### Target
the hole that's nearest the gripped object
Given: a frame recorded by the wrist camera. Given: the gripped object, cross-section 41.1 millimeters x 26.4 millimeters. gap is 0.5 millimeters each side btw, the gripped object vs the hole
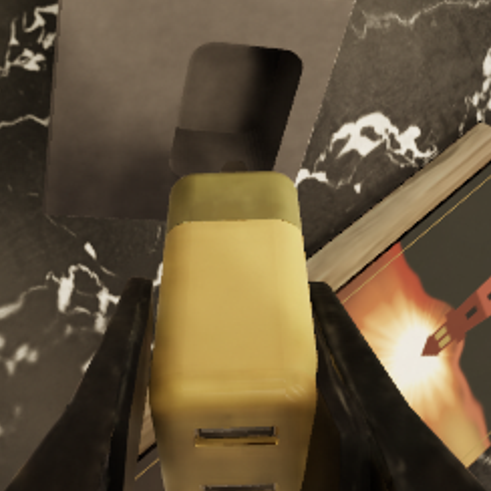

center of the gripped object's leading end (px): (235, 182)
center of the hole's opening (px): (234, 117)
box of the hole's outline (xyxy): [166, 39, 308, 183]
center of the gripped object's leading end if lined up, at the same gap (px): (238, 140)
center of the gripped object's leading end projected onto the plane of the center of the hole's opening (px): (231, 158)

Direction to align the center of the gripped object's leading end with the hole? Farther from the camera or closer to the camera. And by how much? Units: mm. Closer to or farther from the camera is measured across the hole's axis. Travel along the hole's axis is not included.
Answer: closer, 13.1 mm

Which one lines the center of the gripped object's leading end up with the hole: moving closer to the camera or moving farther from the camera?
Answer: closer

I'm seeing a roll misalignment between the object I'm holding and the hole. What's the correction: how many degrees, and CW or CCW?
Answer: 13° CW

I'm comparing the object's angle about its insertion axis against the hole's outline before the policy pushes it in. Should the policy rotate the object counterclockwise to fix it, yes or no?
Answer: No.

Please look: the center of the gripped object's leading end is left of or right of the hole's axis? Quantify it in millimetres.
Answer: left, 2.3 mm

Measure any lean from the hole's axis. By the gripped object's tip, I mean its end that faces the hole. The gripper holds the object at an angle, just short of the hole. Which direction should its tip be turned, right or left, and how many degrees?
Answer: Left, 6 degrees

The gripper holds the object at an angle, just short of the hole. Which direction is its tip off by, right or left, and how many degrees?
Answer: Right, 6 degrees

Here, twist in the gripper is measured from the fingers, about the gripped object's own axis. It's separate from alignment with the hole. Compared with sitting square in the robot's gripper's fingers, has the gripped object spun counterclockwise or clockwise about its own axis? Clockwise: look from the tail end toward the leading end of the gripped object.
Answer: counterclockwise
